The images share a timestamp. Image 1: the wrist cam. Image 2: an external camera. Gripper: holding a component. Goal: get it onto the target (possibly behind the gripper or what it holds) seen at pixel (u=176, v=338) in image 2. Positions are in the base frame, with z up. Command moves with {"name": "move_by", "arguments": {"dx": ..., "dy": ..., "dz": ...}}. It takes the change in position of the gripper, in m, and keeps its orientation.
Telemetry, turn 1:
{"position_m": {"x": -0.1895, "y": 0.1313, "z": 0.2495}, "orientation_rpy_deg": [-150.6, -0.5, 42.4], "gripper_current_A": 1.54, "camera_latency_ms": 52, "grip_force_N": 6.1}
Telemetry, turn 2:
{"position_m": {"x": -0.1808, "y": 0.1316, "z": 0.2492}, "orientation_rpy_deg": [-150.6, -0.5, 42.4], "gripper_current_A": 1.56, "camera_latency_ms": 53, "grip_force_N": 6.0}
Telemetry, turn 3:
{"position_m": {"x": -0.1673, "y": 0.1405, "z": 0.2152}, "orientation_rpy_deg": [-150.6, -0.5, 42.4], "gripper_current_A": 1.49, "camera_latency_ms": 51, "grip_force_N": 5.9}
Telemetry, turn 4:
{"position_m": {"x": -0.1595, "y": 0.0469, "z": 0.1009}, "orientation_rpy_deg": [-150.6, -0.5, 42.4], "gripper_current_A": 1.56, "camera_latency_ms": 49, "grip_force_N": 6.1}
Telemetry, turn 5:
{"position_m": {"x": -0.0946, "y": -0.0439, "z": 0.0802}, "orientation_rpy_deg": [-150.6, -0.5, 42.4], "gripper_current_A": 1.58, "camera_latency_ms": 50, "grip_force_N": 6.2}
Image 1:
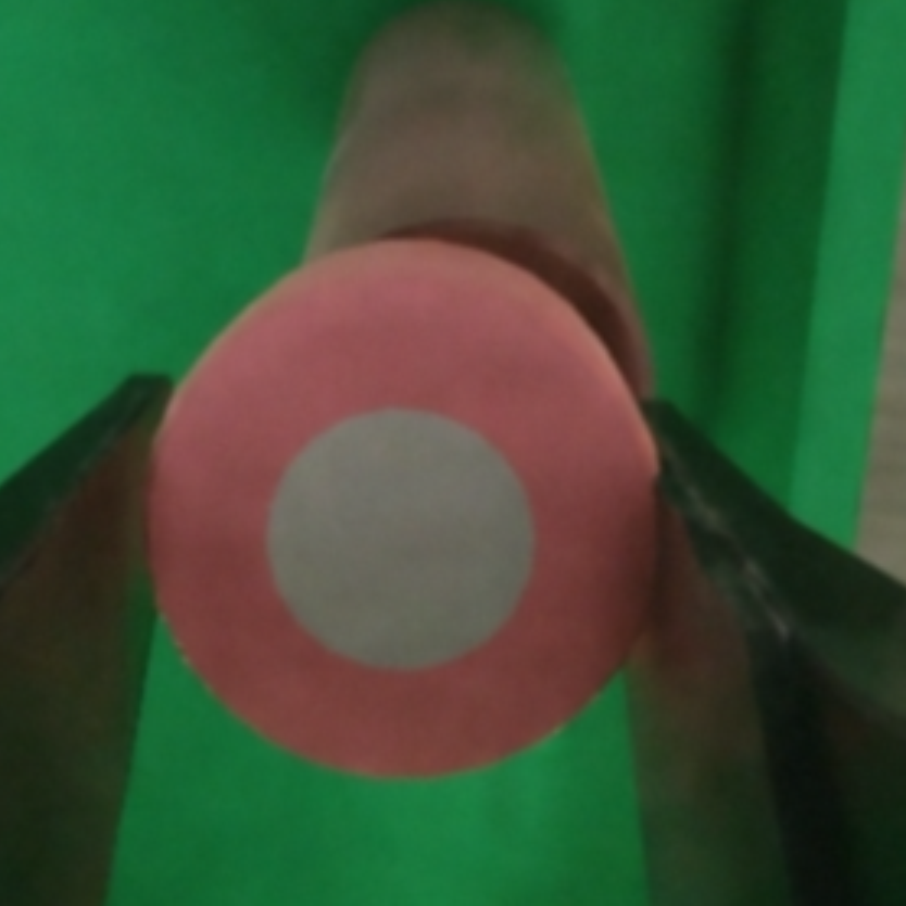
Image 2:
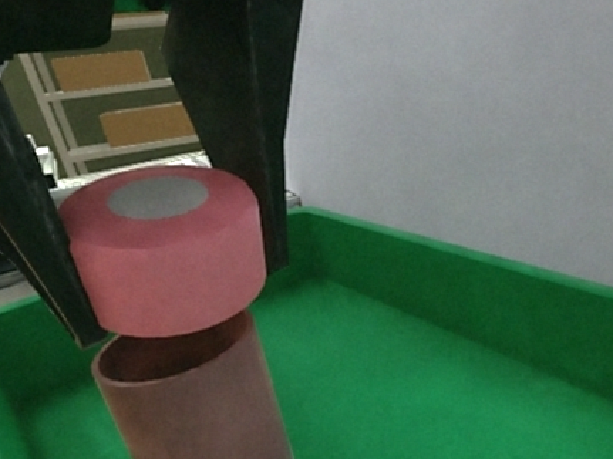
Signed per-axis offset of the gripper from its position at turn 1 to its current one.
{"x": 0.0949, "y": -0.1752, "z": -0.1693}
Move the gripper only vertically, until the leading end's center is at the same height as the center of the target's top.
{"name": "move_by", "arguments": {"dx": 0.0000, "dy": 0.0000, "dz": -0.0160}}
